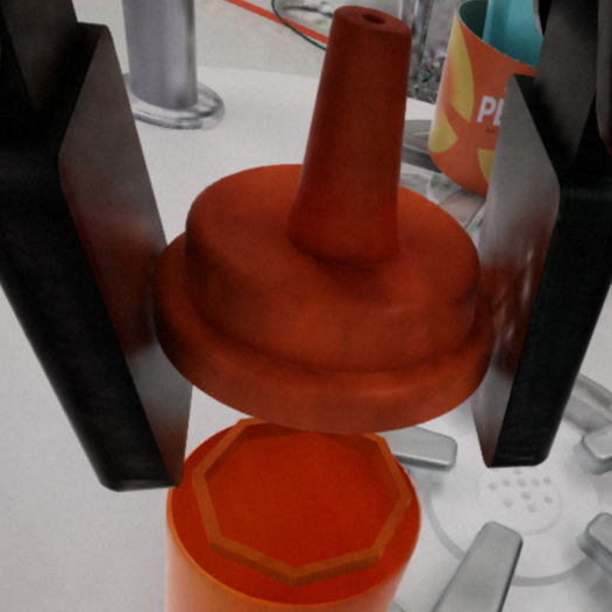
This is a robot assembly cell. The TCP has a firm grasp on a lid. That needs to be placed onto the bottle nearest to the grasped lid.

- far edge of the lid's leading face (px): (346, 242)
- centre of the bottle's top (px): (308, 483)
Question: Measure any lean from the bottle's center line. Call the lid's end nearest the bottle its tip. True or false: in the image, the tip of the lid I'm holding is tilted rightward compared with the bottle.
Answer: True
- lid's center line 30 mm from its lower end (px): (351, 27)
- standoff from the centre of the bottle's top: 29.9 mm
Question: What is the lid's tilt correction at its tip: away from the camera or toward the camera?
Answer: The tip needs 3° away from the camera.
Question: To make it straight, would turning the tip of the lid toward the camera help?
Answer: No
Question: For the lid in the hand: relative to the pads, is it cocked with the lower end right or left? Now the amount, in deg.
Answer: left, 4°
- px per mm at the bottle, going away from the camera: 5.7
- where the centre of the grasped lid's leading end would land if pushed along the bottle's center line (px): (313, 484)
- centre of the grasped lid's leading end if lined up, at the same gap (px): (328, 325)
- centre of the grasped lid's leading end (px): (335, 326)
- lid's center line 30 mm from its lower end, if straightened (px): (375, 42)
